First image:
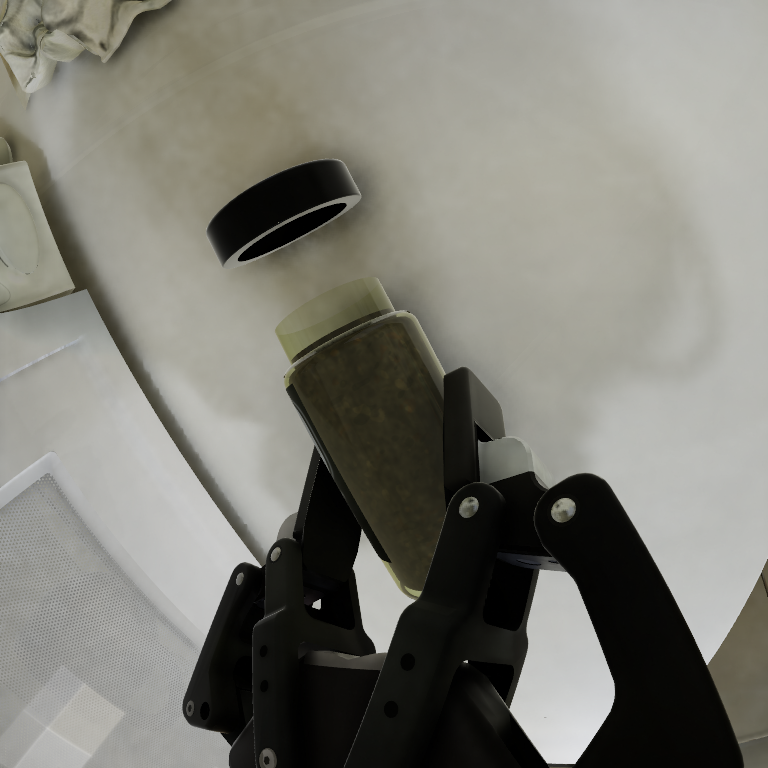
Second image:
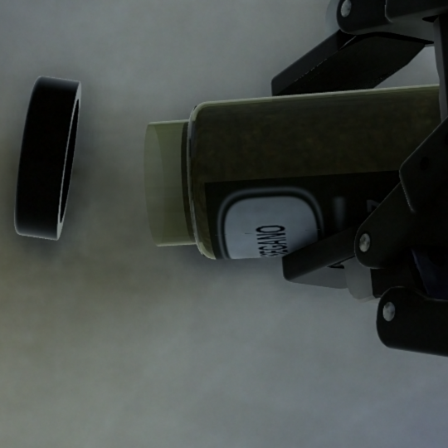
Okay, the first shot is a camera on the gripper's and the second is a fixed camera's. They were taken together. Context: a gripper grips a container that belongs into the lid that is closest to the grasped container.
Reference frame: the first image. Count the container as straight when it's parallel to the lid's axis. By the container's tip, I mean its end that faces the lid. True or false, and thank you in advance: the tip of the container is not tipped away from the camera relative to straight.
False

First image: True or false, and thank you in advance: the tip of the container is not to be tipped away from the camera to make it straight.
True

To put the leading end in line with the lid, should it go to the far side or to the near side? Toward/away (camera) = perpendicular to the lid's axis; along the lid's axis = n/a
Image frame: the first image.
near side

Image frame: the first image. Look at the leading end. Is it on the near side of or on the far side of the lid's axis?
far side

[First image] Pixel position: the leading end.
[327, 306]

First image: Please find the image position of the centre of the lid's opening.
[292, 232]

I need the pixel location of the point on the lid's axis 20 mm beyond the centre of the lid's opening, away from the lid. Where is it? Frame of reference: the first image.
[323, 292]

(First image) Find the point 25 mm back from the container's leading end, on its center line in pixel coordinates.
[365, 381]

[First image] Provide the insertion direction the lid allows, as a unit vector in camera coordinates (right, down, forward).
[-0.44, -0.85, -0.29]

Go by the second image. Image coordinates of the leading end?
[154, 184]

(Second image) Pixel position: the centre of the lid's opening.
[69, 161]

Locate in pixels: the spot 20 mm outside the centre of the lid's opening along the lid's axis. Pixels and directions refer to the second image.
[140, 171]

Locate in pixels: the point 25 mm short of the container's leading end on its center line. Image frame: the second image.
[244, 178]

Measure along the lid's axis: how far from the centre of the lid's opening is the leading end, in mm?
24 mm

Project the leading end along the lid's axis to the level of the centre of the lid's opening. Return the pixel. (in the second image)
[68, 171]

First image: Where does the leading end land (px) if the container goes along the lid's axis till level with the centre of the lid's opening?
[290, 235]

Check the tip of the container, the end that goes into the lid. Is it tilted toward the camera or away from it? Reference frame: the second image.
Away from it
